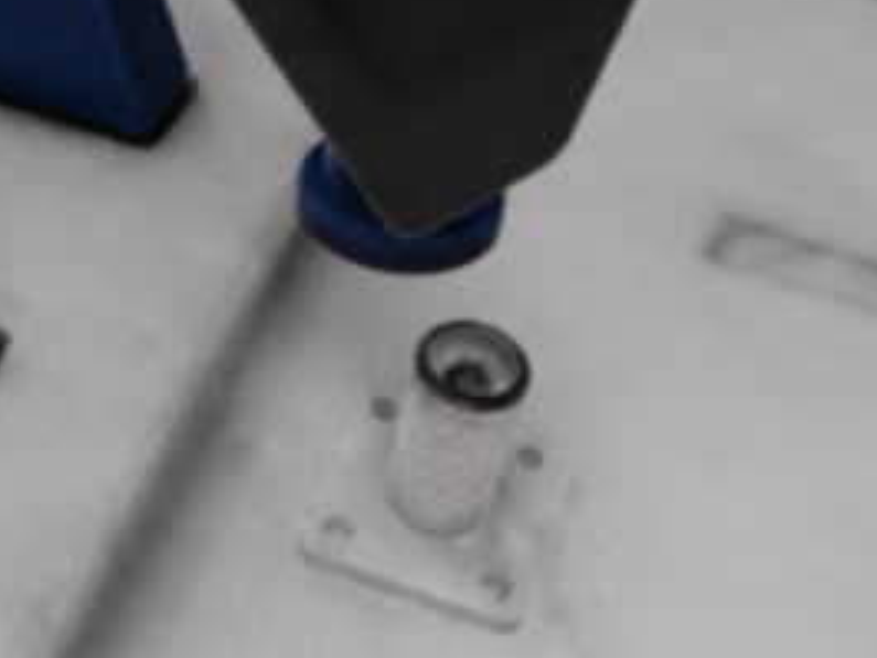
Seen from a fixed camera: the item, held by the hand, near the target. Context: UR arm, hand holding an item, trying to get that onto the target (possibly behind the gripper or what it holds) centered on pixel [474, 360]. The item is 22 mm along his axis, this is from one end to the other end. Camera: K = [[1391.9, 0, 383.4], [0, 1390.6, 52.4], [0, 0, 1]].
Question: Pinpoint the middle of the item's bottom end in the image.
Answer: (397, 216)
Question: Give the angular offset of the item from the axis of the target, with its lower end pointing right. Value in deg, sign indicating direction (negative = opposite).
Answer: 3
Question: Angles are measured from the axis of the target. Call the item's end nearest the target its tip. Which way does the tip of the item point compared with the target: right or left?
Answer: Right
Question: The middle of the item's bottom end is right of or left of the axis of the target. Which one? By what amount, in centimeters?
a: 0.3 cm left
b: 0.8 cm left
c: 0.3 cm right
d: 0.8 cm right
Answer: b
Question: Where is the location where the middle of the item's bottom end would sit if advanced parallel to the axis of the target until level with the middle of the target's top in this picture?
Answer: (378, 306)
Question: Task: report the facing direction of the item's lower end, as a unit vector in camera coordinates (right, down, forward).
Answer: [-0.12, 0.88, 0.46]
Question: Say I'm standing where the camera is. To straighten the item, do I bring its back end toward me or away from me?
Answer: Toward
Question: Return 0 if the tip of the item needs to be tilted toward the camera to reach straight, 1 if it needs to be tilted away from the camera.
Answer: 1
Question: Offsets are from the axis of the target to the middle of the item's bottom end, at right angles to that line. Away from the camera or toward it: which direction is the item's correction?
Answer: Toward the camera.
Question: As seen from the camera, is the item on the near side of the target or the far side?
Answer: far
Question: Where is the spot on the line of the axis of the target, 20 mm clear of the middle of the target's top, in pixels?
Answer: (533, 147)
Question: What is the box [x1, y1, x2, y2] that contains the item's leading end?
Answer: [294, 160, 499, 279]
